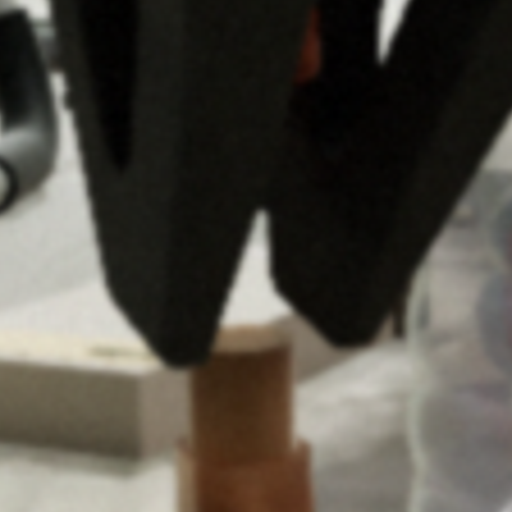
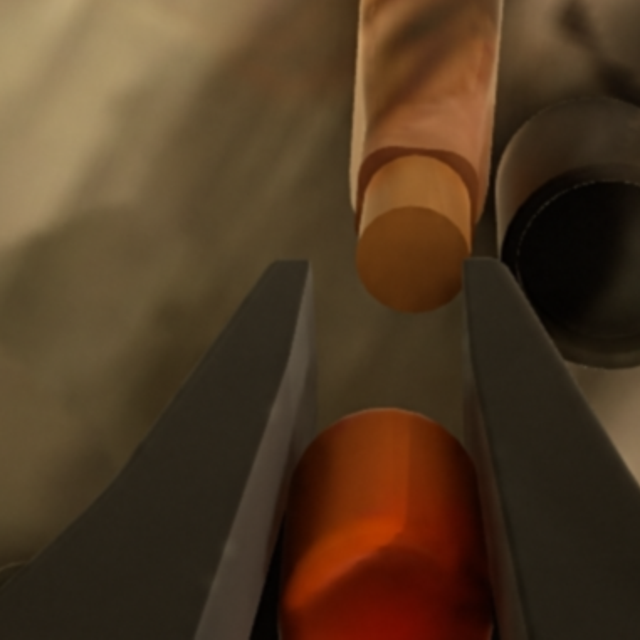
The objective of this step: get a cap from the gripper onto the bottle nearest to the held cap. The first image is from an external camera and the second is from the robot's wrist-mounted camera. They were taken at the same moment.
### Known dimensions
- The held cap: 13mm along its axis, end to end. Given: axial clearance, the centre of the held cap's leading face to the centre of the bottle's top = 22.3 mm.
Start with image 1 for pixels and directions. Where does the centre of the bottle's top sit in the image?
[240, 338]
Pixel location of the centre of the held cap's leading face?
[243, 83]
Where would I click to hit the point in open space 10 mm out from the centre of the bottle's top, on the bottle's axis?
[237, 222]
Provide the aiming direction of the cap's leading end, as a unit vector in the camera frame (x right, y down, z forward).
[0.02, 1.00, -0.06]
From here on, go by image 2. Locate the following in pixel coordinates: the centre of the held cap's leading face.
[385, 495]
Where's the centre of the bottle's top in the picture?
[412, 260]
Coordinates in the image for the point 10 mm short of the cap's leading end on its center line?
[385, 595]
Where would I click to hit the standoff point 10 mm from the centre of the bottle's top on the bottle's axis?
[407, 329]
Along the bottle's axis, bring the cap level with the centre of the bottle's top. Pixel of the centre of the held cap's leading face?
[401, 307]
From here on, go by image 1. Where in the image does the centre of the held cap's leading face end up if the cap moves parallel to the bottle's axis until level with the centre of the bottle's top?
[250, 350]
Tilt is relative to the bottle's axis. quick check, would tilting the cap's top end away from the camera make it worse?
yes
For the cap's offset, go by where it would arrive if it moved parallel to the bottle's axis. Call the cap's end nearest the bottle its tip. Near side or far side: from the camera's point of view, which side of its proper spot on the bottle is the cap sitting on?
Near side
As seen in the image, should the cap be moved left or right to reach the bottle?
Left
